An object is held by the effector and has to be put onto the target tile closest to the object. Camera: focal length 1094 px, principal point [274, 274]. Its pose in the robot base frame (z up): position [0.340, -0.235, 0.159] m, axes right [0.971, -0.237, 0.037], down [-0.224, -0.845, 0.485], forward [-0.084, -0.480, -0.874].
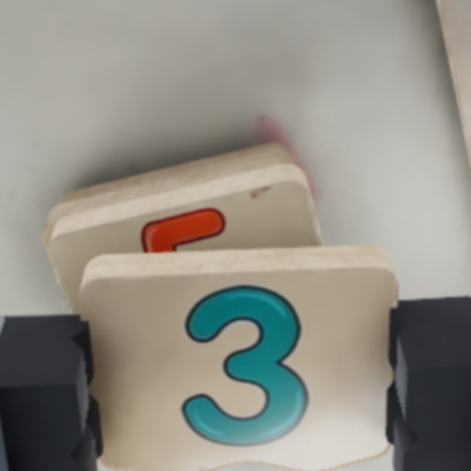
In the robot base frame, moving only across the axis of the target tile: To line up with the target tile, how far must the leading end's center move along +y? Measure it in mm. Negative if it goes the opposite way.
-1.6
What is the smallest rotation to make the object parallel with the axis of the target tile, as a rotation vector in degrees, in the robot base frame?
[1, -1, 0]
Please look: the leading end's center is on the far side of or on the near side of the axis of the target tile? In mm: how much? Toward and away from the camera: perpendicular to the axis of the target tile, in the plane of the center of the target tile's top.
Near side, 3.2 mm
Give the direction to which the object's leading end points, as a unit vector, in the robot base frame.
[-0.02, -0.02, -1.00]
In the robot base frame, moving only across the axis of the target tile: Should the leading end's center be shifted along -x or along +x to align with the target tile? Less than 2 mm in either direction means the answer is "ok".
-x
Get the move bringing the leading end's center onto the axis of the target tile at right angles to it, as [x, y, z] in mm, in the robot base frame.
[-6.0, -1.6, 0.0]
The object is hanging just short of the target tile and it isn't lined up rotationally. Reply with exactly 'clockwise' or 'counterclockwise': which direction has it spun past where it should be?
clockwise
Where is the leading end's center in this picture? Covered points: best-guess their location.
[241, 353]
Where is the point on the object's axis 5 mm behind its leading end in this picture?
[242, 376]
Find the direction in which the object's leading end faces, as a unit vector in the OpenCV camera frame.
[-0.05, -0.47, 0.88]
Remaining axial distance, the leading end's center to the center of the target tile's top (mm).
18.3 mm
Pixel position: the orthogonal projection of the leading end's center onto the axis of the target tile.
[197, 375]
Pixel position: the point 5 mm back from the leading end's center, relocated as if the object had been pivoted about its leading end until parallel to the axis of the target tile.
[241, 377]
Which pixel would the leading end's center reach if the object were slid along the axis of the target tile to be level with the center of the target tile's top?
[239, 279]
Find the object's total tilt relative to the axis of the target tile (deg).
1°
